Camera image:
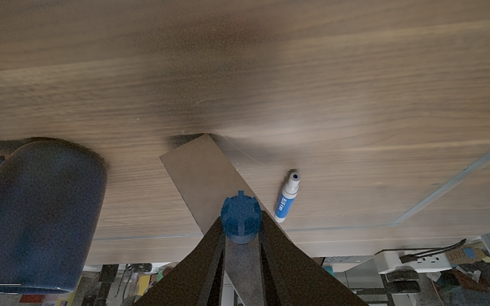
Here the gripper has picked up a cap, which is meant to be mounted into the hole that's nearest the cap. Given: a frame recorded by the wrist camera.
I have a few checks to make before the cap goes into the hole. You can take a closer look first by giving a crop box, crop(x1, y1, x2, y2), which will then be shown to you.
crop(190, 180, 300, 290)
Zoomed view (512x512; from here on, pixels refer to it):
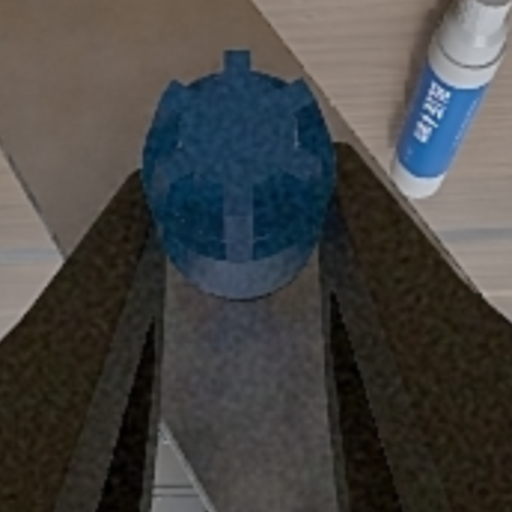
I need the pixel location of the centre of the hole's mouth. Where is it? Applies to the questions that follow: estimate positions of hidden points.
(241, 223)
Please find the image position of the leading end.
(239, 213)
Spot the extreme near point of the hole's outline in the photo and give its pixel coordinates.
(241, 301)
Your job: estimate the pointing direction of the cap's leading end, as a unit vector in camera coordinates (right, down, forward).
[-0.01, 0.53, 0.85]
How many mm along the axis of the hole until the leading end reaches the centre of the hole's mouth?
24.4 mm
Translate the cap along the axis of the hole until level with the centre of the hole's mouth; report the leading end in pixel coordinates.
(239, 272)
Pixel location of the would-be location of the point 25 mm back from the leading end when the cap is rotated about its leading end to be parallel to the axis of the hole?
(239, 127)
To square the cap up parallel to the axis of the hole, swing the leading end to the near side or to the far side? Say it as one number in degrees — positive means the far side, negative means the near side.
-3
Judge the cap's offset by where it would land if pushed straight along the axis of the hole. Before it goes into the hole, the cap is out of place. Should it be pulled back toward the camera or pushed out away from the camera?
Pushed out
